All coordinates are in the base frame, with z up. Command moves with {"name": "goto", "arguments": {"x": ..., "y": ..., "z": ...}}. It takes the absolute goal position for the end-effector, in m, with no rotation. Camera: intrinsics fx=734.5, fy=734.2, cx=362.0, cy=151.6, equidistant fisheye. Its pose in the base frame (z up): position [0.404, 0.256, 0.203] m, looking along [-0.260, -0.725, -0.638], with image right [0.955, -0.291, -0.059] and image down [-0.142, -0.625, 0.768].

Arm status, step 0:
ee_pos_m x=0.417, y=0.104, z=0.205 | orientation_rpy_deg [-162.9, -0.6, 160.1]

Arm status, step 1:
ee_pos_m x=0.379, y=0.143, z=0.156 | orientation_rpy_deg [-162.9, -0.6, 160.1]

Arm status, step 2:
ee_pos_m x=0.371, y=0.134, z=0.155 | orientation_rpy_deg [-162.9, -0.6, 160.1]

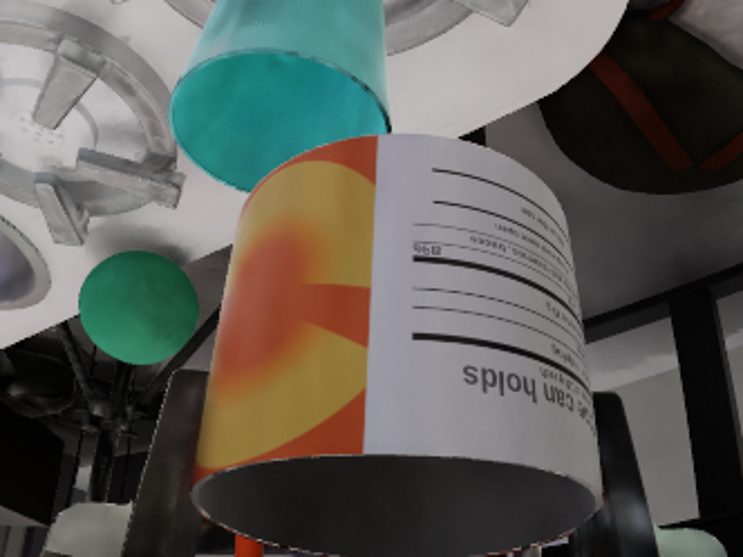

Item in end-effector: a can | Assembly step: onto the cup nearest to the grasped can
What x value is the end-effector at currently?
0.371
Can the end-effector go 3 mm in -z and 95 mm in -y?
{"name": "goto", "arguments": {"x": 0.371, "y": 0.039, "z": 0.152}}
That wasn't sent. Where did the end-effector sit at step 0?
x=0.417, y=0.104, z=0.205
